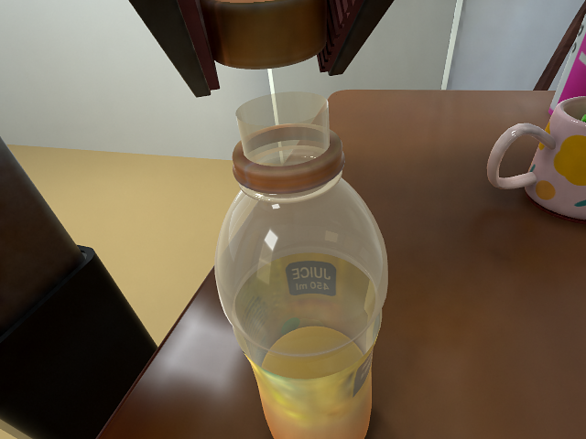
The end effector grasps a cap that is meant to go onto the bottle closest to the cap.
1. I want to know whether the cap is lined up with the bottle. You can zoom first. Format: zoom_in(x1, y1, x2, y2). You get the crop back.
zoom_in(80, 0, 380, 300)
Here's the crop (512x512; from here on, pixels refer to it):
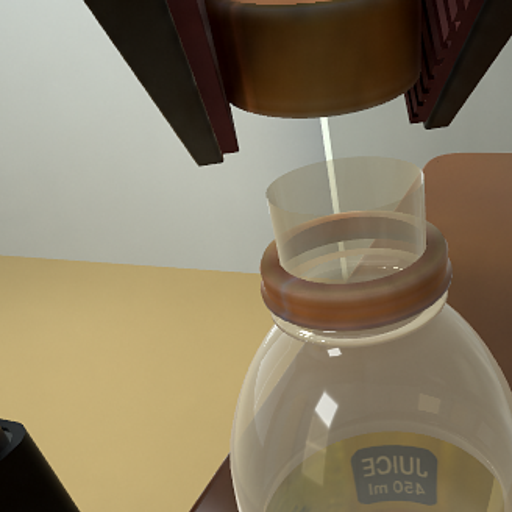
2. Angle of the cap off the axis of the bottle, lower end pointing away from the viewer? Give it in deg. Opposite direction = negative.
+9
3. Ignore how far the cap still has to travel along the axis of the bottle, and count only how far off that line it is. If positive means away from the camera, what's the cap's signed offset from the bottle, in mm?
+10 mm
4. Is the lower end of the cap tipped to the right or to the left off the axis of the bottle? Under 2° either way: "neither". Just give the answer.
neither
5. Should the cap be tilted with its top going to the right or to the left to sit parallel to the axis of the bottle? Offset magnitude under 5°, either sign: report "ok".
ok
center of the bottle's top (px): (352,246)
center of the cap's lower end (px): (320,75)
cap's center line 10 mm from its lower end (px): (312,3)
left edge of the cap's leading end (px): (219,85)
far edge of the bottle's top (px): (347,210)
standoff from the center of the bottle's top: 26 mm
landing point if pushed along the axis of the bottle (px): (339,225)
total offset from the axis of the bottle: 10 mm
